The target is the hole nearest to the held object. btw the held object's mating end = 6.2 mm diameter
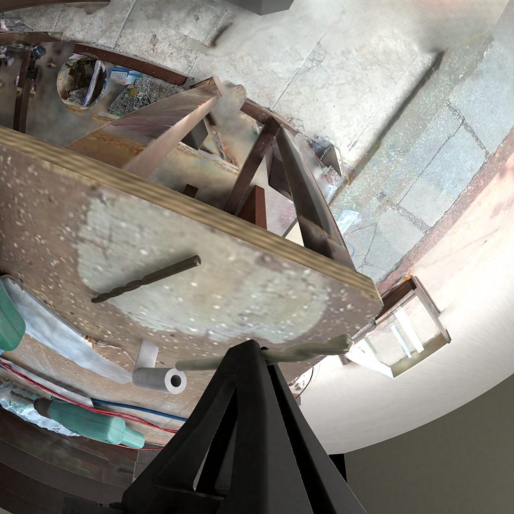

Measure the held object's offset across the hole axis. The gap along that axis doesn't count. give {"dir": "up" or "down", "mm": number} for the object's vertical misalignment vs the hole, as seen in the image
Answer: {"dir": "up", "mm": 8.8}

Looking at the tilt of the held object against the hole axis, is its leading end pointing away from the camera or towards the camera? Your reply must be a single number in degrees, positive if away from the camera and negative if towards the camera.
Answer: 5
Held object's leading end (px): [179, 365]
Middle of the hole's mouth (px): [176, 380]
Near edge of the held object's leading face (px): [175, 365]
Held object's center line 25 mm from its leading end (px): [205, 364]
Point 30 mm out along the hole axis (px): [210, 382]
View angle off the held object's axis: 29°
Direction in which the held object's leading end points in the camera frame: [-0.71, 0.35, 0.61]
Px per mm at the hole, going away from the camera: 1.5
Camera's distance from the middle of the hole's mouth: 15.6 cm
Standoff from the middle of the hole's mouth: 4.6 mm
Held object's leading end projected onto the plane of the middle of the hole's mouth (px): [175, 365]
